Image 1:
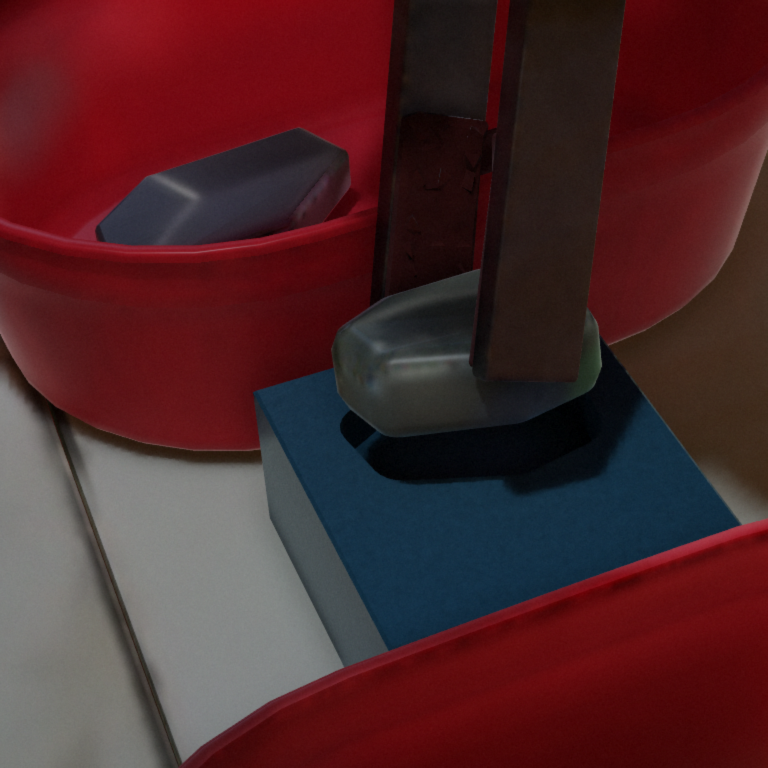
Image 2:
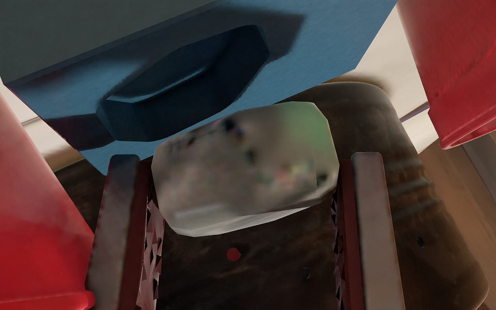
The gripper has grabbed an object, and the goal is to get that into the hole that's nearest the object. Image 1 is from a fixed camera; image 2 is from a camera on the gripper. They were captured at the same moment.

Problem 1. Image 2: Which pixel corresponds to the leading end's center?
[236, 135]
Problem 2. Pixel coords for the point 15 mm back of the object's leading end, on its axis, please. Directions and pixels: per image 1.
[461, 322]
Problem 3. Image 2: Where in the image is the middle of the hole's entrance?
[189, 94]
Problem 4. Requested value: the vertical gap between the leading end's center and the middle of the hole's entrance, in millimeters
11 mm
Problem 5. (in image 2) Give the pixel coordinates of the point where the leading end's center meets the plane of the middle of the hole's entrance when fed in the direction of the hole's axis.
[213, 87]
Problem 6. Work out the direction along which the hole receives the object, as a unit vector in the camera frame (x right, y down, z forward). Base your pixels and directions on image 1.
[0.06, 0.75, 0.66]
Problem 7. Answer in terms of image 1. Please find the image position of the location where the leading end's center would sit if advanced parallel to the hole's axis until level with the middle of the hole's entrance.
[473, 440]
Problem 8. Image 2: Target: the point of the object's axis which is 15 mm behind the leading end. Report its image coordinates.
[253, 209]
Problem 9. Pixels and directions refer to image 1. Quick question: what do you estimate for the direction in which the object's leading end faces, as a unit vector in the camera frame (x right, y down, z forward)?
[0.14, 0.85, 0.51]
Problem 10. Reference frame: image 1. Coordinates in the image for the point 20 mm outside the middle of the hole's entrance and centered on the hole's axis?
[467, 337]
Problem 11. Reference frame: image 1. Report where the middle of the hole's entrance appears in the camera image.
[470, 419]
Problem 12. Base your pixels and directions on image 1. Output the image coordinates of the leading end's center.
[471, 395]
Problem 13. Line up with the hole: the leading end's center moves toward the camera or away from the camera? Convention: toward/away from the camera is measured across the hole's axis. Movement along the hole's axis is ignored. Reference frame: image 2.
Toward
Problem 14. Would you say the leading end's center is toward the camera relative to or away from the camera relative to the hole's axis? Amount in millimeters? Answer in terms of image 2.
Away, 2 mm
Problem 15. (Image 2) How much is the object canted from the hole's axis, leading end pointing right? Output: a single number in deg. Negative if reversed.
11.5
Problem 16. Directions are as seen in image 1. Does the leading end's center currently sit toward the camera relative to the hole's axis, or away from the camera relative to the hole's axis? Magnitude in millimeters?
Toward, 6 mm
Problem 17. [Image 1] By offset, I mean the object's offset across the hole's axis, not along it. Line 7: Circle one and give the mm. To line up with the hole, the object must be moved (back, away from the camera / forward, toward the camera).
Back, away from the camera, 6 mm
